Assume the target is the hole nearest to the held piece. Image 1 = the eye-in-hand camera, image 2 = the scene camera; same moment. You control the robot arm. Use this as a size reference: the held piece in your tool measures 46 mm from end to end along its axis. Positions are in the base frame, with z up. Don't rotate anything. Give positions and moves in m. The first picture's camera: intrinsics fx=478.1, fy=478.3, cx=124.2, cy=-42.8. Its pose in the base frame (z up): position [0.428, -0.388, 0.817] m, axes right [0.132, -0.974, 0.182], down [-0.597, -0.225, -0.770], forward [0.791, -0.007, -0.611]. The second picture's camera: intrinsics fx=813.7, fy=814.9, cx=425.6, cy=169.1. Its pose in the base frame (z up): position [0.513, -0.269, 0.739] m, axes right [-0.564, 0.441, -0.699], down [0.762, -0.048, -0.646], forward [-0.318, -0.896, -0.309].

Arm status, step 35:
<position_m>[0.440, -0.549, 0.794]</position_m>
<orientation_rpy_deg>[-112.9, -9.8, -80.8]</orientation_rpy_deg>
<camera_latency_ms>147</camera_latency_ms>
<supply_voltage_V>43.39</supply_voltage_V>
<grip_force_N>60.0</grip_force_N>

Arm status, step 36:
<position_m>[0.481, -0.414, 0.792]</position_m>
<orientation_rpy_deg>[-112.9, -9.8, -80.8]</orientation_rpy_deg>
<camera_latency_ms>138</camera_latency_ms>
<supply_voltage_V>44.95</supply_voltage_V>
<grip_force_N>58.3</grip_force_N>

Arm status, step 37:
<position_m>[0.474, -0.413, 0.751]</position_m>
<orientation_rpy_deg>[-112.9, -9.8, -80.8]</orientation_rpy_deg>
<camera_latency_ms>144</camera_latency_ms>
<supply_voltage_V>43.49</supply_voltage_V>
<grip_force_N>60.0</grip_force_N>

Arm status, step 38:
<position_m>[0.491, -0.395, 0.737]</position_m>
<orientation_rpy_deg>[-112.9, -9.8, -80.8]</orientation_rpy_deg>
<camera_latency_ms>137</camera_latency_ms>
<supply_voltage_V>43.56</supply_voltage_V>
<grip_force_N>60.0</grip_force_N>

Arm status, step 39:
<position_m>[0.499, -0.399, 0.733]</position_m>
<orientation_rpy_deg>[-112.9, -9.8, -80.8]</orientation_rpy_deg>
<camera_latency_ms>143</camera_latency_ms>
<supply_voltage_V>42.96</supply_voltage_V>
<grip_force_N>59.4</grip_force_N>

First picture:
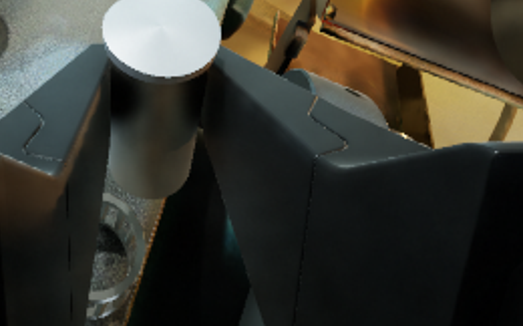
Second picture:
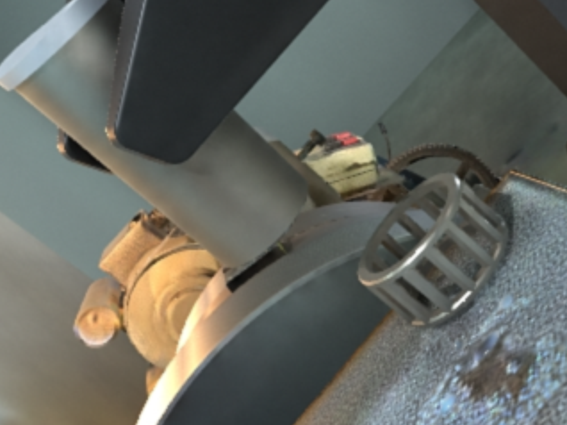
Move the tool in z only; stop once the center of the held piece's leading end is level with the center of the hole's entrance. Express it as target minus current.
[0.000, 0.000, -0.018]
